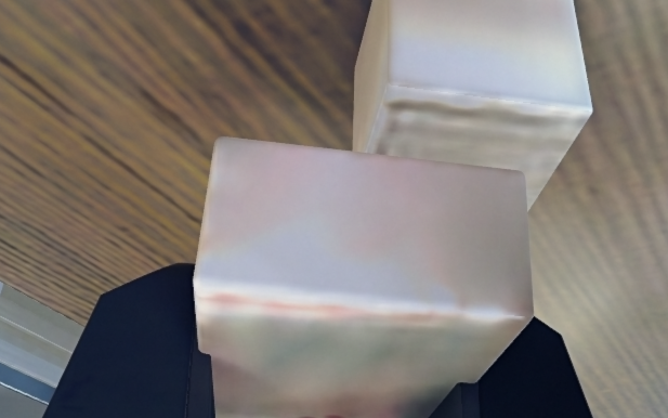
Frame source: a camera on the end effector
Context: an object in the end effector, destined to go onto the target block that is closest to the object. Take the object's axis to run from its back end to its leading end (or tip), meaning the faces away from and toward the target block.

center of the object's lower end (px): (335, 282)
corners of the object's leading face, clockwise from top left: (215, 131), (527, 167), (405, 370), (218, 352)
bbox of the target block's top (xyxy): [348, 82, 596, 224]
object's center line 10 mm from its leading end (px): (330, 360)
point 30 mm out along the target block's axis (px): (473, 351)
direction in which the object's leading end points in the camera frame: [0.06, -0.87, 0.48]
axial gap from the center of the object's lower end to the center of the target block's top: 24.9 mm
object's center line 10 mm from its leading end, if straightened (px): (332, 358)
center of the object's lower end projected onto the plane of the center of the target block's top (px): (341, 124)

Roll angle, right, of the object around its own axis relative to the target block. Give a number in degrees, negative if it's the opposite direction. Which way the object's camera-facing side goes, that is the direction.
-2

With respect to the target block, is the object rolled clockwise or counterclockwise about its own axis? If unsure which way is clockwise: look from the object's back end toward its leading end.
counterclockwise

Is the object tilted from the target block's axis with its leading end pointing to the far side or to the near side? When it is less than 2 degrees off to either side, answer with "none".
near side

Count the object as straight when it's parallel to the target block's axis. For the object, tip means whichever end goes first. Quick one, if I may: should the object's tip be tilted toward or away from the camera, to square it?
Away

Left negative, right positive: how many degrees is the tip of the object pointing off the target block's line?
2°

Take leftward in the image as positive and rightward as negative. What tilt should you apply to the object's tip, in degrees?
2°

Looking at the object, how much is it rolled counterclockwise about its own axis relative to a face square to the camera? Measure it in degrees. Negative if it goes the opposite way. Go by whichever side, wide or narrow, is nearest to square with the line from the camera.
-5

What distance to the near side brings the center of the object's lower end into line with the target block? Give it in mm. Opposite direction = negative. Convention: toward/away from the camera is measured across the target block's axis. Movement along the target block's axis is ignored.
-8.9
